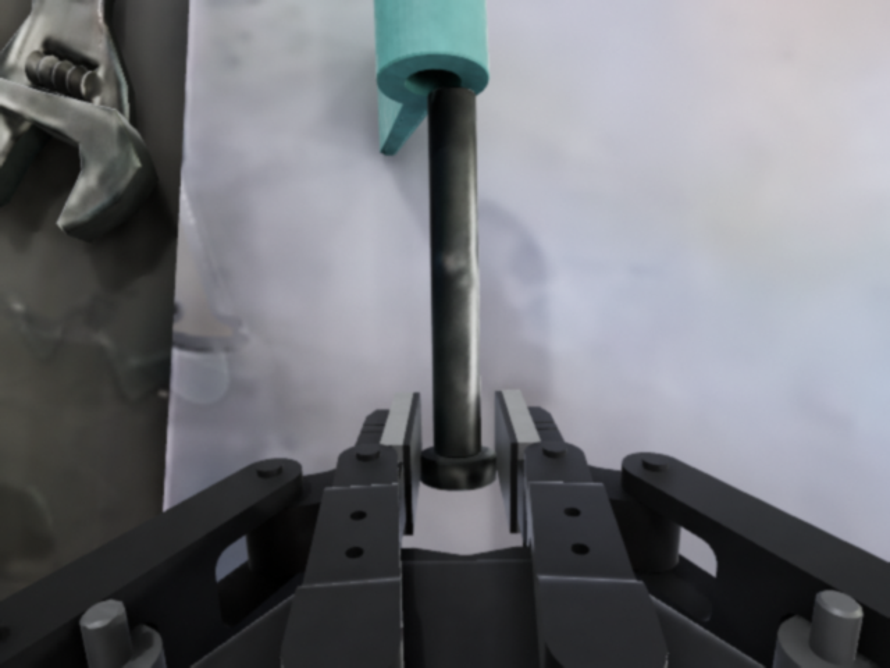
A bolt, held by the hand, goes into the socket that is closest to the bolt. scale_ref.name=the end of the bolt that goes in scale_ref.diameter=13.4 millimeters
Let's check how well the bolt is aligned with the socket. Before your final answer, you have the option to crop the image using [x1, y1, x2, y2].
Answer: [360, 10, 610, 260]
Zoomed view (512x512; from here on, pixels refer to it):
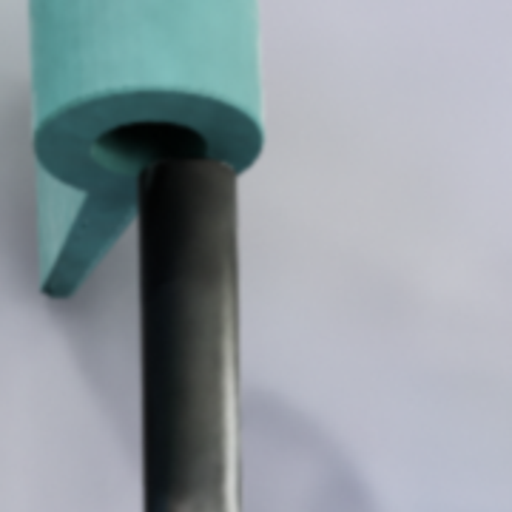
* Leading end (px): [187, 174]
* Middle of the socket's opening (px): [149, 150]
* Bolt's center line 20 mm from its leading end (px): [189, 326]
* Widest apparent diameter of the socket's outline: 116 px
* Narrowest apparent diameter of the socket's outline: 55 px
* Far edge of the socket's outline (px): [151, 176]
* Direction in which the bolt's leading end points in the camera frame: [-0.02, -1.00, -0.05]
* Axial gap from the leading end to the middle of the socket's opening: 2 mm
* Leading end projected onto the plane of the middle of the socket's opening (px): [186, 162]
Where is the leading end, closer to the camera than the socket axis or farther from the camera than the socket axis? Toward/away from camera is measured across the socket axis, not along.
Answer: Farther
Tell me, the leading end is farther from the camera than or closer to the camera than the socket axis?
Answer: Farther
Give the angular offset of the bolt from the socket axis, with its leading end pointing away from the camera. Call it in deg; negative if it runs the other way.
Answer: -4
